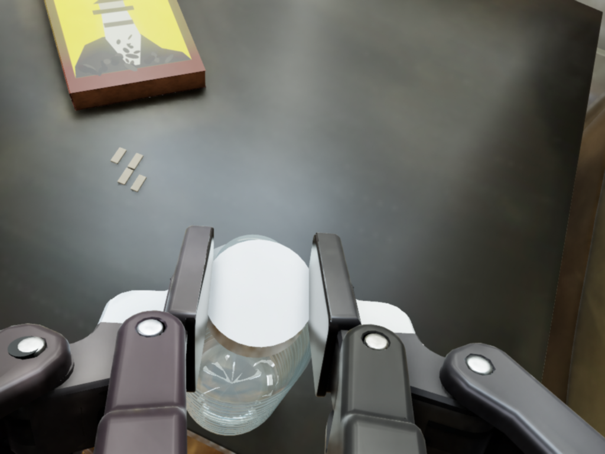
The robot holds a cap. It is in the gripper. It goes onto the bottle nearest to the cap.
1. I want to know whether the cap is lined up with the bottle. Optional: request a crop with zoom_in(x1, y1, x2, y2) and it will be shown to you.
zoom_in(140, 164, 430, 454)
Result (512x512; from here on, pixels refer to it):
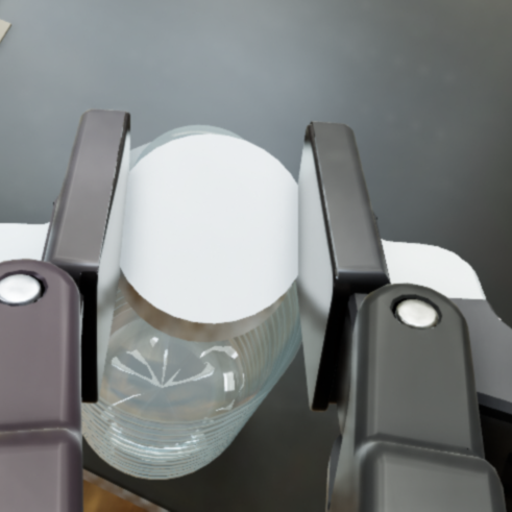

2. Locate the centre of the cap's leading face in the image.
[205, 249]

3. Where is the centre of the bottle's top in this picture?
[201, 189]

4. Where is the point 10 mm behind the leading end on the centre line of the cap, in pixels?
[210, 228]

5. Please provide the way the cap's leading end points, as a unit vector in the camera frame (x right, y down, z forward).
[-0.15, 0.45, 0.88]

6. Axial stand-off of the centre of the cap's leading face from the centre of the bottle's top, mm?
7.8 mm

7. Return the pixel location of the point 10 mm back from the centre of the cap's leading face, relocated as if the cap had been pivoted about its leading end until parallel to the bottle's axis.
[210, 227]

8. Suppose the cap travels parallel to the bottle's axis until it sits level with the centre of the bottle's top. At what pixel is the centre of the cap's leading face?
[202, 264]

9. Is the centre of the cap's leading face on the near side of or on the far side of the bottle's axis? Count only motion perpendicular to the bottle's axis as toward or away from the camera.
near side

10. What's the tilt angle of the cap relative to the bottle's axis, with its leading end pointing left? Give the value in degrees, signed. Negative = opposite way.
0

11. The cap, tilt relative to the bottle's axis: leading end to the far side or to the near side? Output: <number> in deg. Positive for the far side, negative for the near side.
1
